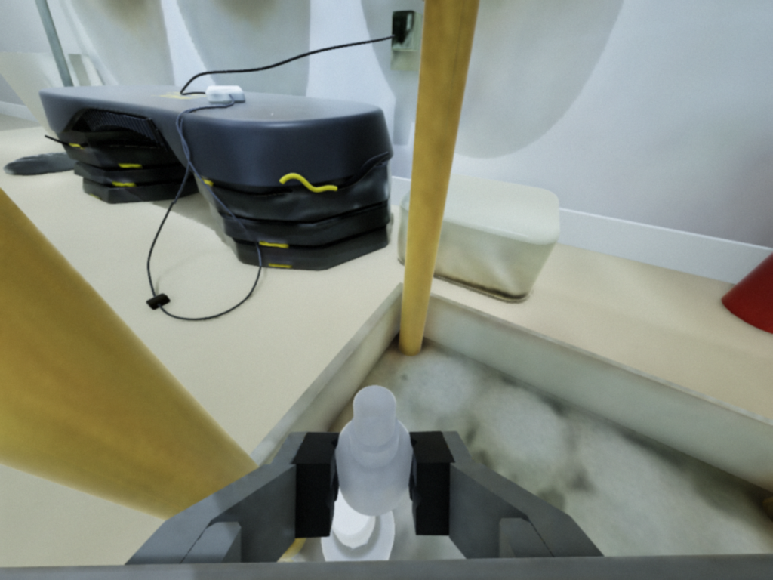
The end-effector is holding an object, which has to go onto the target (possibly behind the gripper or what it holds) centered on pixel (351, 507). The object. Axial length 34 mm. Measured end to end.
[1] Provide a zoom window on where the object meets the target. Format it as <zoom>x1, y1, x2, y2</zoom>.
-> <zoom>280, 370, 490, 580</zoom>
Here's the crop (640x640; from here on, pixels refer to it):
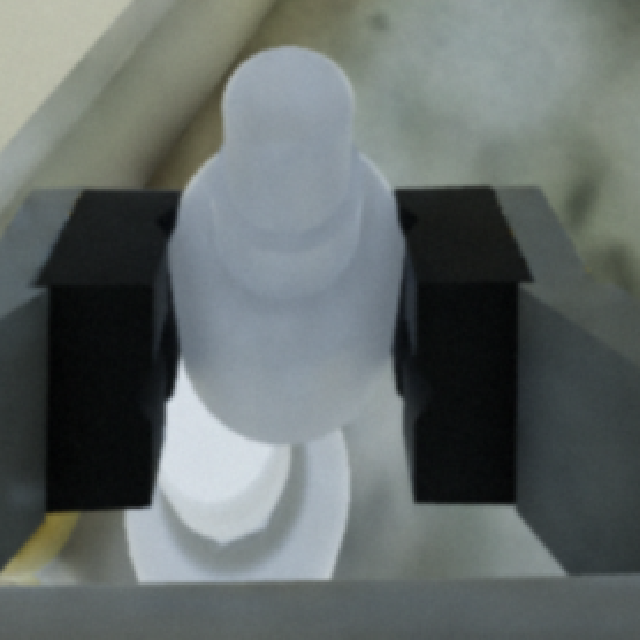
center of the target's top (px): [216, 418]
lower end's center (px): [287, 311]
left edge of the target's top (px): [150, 418]
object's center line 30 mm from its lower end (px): [288, 123]
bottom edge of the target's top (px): [209, 509]
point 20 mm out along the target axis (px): [203, 380]
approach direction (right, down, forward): [-0.02, 0.76, 0.66]
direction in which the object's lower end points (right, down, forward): [-0.03, 0.87, 0.50]
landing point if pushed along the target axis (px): [290, 384]
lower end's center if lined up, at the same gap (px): [193, 351]
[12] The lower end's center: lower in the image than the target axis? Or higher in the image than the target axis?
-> higher
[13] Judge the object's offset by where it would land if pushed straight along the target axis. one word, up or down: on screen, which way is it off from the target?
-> up
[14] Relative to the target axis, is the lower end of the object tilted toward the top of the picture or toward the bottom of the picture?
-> down
